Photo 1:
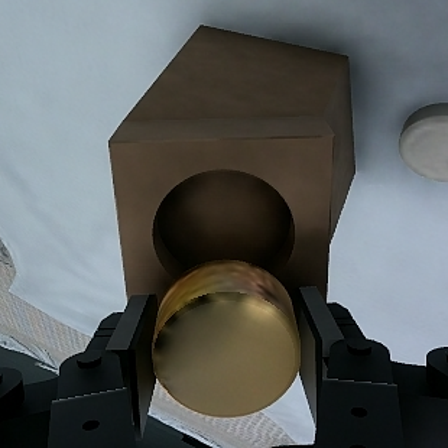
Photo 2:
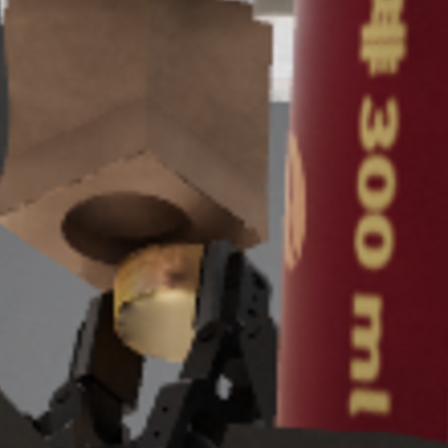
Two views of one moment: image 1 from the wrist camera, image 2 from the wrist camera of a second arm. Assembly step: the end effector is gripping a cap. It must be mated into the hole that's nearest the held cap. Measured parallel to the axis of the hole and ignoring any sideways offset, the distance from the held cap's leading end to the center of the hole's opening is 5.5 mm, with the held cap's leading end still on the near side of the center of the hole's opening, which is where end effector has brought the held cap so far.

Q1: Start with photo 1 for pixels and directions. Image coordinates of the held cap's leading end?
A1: (225, 320)
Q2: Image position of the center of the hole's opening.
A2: (223, 236)
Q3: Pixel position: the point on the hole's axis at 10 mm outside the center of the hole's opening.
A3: (223, 253)
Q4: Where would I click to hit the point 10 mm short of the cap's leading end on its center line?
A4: (226, 340)
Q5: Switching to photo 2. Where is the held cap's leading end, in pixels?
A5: (178, 280)
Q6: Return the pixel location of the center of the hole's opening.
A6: (128, 230)
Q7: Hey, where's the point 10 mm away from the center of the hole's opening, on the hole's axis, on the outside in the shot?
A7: (127, 257)
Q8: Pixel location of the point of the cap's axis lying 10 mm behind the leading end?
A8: (178, 305)
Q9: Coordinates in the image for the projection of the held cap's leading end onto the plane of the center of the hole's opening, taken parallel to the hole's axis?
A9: (178, 266)
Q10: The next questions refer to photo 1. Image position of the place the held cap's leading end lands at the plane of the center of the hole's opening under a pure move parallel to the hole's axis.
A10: (225, 309)
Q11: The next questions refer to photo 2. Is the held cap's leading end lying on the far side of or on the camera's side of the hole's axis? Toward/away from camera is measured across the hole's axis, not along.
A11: Far side
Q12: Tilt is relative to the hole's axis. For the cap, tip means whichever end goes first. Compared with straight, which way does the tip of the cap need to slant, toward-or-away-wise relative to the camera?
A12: Toward the camera
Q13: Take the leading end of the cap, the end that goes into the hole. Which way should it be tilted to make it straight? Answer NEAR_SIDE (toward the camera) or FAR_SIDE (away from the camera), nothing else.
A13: NEAR_SIDE
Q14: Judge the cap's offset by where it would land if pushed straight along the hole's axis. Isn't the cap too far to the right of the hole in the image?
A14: Yes
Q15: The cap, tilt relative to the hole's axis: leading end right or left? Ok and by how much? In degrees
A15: 1.0 deg right
